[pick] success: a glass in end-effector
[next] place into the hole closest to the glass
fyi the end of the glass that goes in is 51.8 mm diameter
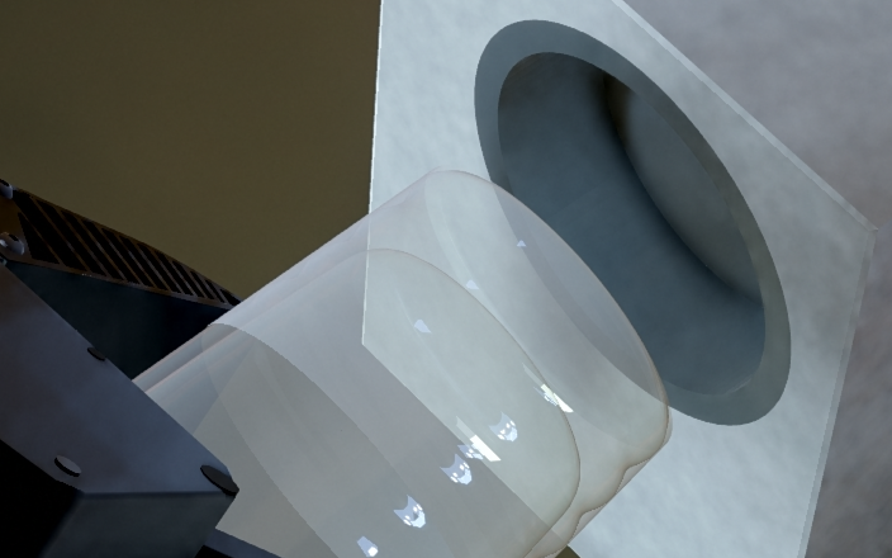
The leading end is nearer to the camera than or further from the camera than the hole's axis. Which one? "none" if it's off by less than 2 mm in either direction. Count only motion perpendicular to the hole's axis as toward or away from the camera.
further
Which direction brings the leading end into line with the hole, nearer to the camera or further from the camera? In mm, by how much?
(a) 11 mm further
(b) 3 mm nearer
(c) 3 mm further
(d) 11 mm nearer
b
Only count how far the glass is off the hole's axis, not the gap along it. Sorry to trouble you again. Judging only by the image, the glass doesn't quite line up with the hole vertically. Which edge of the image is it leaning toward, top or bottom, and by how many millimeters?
Bottom, 3 mm
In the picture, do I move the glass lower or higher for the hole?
Move it higher in the picture.
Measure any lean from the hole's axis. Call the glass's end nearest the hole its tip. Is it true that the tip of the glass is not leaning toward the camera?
No
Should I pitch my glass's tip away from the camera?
Yes.
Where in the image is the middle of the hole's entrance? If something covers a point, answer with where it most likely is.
(628, 226)
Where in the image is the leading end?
(552, 304)
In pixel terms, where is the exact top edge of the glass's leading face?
(437, 165)
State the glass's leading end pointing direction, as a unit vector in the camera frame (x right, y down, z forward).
[0.72, -0.62, 0.31]
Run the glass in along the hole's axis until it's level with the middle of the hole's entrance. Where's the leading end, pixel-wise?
(631, 250)
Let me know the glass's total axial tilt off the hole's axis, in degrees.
10°
